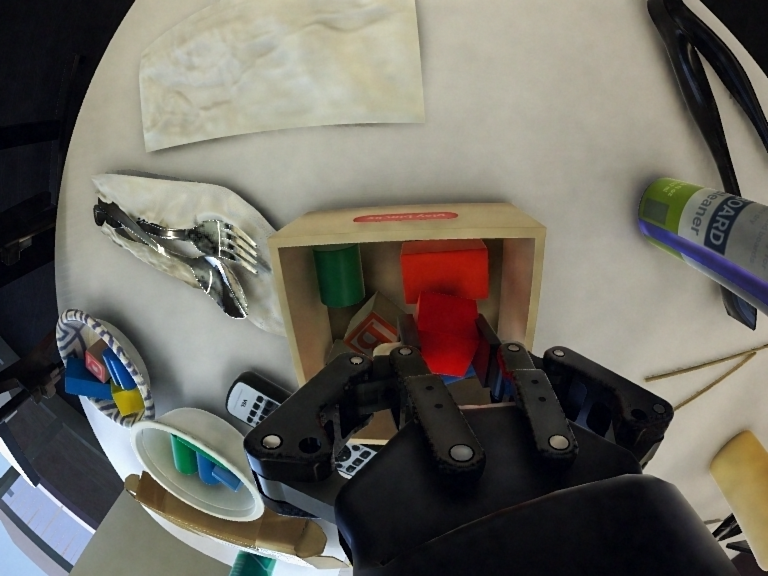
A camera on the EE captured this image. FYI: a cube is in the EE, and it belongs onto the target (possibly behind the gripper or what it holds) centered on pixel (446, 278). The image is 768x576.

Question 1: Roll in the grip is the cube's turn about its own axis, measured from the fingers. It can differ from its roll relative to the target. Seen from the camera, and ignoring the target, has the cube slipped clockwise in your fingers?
Yes
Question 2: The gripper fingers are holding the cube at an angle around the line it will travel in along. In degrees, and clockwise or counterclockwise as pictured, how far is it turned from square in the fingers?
5.8 degrees, clockwise
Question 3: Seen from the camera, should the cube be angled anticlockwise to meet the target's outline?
Yes
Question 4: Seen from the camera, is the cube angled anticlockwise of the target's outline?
No
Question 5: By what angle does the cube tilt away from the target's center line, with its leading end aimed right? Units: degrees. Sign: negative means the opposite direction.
4.8
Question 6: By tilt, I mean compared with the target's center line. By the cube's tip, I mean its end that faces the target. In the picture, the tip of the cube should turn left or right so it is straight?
left
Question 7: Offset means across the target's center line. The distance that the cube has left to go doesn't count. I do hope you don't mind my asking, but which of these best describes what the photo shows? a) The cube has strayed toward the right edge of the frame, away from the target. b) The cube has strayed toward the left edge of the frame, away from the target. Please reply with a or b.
b
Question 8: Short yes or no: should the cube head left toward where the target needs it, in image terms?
No
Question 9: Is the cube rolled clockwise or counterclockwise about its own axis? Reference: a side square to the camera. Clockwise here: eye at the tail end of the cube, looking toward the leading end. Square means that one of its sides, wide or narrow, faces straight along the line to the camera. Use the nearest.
Clockwise
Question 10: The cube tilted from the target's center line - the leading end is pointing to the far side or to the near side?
Near side
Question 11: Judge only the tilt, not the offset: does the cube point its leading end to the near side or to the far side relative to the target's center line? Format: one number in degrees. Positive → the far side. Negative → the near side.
-14.1
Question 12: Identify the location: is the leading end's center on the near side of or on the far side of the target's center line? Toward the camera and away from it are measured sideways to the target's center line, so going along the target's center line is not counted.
Far side
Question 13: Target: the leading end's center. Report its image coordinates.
(442,314)
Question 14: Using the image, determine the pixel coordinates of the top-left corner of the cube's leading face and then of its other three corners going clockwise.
(420,289), (476,299), (461,337), (410,329)
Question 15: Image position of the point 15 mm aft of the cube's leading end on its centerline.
(442,335)
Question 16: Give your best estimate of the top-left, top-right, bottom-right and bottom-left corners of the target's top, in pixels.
(399,256), (488,249), (488,299), (405,305)
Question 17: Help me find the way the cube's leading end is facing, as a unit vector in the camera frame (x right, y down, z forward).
[0.13, -0.61, 0.78]
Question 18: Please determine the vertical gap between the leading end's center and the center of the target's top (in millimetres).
10.1
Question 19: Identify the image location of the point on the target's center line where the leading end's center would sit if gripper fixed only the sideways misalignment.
(447,285)
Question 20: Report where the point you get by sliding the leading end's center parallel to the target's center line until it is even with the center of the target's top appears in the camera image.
(441,306)
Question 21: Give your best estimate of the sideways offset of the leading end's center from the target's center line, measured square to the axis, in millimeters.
17.2
